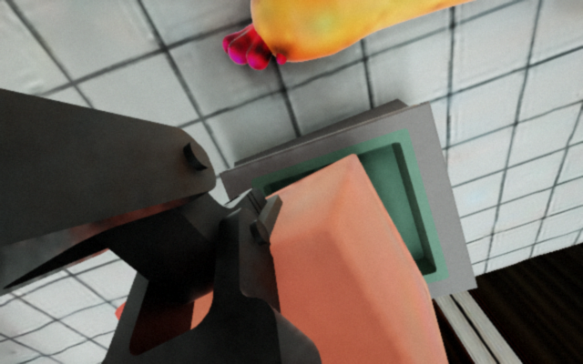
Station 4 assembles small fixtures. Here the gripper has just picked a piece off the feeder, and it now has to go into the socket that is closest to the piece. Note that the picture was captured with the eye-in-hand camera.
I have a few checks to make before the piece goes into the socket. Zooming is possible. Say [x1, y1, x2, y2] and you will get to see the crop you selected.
[70, 4, 430, 364]
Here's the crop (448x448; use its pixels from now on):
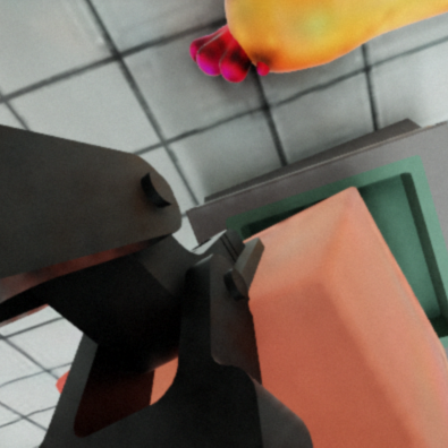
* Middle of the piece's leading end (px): (315, 302)
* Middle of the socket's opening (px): (348, 280)
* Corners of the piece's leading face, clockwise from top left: (202, 260), (355, 183), (446, 351), (285, 393)
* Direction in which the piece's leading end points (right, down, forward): [0.28, -0.30, 0.91]
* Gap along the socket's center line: 10 mm
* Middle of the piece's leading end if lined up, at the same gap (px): (352, 289)
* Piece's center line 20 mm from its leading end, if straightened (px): (318, 328)
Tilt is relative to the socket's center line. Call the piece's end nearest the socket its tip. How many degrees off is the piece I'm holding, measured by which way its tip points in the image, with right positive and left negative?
13°
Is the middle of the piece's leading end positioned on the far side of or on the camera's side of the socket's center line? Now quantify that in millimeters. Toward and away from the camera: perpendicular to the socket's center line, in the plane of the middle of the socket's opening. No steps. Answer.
3 mm to the far side
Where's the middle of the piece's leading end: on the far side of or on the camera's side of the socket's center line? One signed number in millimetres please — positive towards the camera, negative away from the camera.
-3
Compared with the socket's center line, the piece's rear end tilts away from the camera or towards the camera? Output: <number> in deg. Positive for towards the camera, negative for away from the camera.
-4
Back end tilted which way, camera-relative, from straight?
Away from the camera.
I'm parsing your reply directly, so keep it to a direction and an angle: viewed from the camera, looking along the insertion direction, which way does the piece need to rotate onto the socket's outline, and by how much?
clockwise 11°
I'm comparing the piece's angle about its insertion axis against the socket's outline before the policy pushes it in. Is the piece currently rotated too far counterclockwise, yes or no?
Yes.
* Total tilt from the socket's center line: 14°
